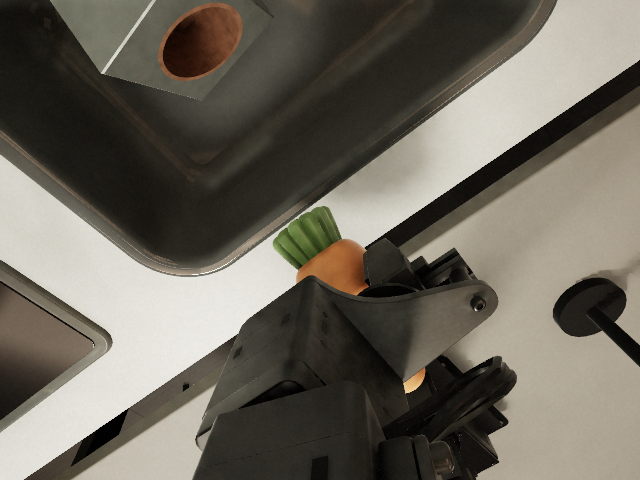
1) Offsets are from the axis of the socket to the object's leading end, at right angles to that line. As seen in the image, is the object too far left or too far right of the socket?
Too far left
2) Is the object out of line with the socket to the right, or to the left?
left
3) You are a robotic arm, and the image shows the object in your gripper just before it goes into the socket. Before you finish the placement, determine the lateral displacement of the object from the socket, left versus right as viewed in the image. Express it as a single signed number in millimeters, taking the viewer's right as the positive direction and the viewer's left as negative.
-13 mm
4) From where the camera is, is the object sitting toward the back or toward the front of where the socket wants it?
back
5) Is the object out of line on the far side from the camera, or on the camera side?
On the far side from the camera, 21 mm.
